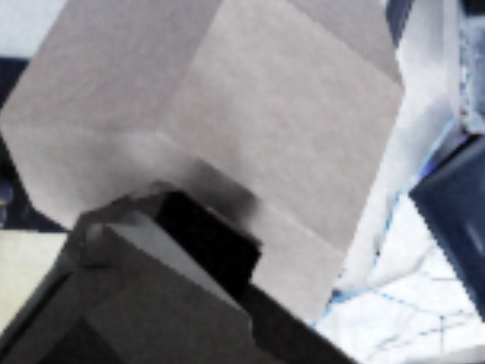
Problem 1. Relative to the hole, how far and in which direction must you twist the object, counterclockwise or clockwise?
Twist it 7° counterclockwise.
